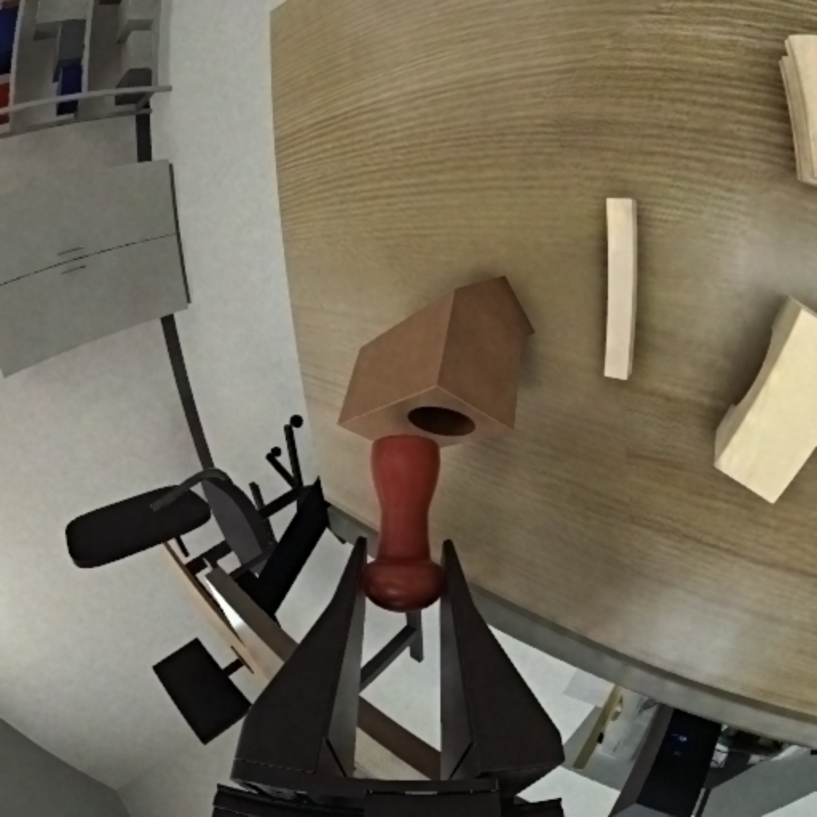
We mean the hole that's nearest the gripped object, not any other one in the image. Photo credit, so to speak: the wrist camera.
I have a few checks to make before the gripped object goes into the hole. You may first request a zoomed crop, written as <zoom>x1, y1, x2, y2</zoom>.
<zoom>280, 320, 630, 670</zoom>
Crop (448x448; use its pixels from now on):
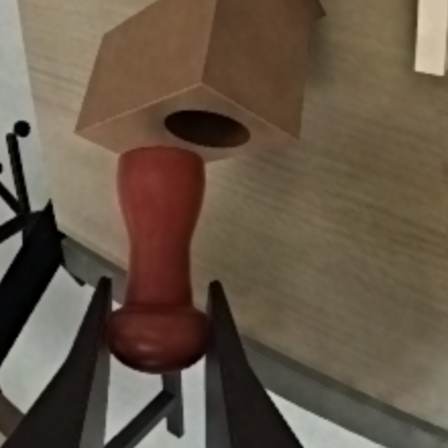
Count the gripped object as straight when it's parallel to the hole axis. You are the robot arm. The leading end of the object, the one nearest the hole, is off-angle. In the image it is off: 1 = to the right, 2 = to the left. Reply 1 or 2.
2
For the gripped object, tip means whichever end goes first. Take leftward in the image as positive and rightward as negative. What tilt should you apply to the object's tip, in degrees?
-11°
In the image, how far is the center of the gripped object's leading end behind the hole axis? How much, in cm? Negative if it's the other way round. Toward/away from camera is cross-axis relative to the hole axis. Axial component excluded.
-0.26
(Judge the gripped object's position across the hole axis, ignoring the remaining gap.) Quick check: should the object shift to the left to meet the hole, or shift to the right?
It should shift to the right.
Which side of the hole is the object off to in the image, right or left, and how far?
Left, 11.1 mm
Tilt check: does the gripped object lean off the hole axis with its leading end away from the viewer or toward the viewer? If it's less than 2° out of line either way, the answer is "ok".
ok
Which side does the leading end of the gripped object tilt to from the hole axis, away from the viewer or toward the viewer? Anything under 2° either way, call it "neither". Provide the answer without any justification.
neither
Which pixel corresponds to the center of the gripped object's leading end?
[161, 159]
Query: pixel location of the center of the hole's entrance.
[207, 130]
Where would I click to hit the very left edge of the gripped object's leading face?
[117, 158]
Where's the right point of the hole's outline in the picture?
[249, 139]
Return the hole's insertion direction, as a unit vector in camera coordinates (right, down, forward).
[0.20, -0.89, 0.41]
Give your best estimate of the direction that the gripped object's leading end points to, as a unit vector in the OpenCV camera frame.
[0.01, -0.92, 0.40]
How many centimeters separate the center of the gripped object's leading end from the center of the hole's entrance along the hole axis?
1.25 cm
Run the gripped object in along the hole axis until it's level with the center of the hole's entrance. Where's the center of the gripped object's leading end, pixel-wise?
[169, 119]
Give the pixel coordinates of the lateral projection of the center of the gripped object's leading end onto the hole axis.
[199, 170]
